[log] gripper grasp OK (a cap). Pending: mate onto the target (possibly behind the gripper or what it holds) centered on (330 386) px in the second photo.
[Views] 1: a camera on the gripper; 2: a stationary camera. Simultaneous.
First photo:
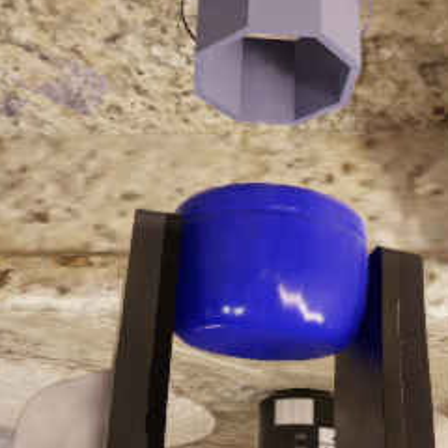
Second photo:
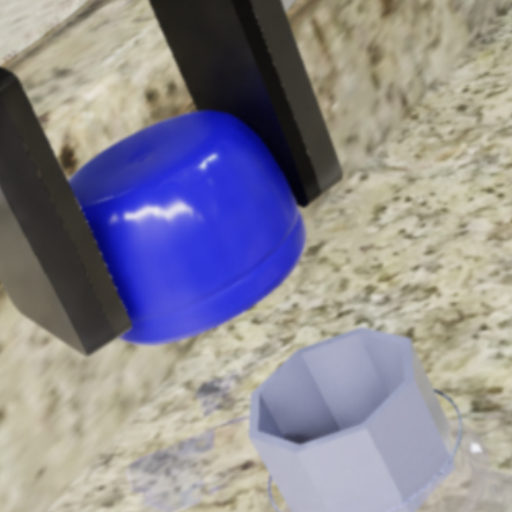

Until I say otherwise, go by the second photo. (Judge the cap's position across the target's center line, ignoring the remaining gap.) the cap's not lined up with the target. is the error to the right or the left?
to the left

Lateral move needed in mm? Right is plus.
8.2 mm

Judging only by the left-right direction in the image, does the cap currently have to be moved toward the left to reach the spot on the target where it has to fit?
No

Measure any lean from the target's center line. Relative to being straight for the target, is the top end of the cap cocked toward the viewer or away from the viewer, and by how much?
Away from the viewer, 4°

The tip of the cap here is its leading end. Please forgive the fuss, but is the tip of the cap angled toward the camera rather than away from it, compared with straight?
Yes

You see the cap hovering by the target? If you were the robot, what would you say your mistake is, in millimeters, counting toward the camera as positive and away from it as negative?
-12.4 mm
